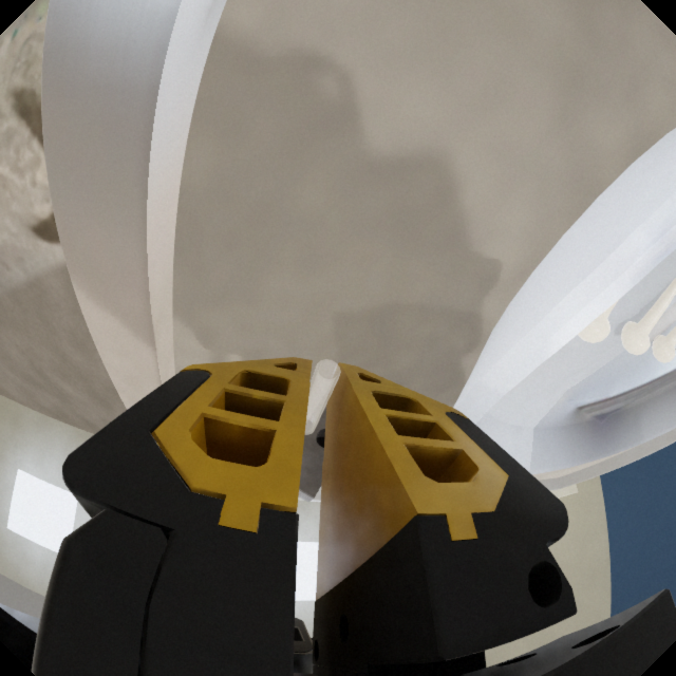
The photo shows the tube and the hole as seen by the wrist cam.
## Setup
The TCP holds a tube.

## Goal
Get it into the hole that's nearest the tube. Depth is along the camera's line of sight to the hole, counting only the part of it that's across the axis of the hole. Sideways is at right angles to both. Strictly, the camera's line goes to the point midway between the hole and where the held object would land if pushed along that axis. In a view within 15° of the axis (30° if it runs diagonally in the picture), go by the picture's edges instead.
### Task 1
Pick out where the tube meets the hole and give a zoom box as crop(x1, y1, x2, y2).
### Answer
crop(260, 380, 370, 490)
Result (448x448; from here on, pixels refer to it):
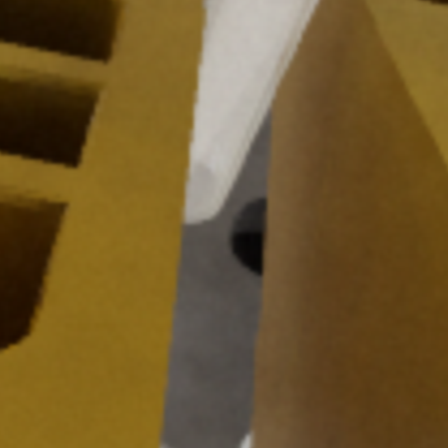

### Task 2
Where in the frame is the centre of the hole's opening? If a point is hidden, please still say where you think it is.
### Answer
(271, 237)

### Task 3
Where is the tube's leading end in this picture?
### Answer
(188, 186)

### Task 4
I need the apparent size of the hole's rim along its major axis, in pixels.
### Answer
85

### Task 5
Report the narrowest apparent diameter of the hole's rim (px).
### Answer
78

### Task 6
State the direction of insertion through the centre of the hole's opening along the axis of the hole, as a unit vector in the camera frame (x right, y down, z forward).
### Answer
[-0.20, 0.56, 0.80]

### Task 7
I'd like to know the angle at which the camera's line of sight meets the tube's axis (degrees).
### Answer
22.2

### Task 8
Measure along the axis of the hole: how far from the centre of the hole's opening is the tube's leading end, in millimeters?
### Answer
11.9 mm

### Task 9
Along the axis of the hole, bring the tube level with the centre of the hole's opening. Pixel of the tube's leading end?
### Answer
(175, 223)

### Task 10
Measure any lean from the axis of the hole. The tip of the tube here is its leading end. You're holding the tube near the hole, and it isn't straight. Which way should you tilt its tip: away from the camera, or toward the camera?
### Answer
away

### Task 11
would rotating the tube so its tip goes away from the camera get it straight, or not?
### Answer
yes

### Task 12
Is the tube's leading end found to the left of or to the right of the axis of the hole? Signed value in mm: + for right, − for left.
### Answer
-9.2

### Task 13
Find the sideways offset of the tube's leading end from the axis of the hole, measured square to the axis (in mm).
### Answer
9.7
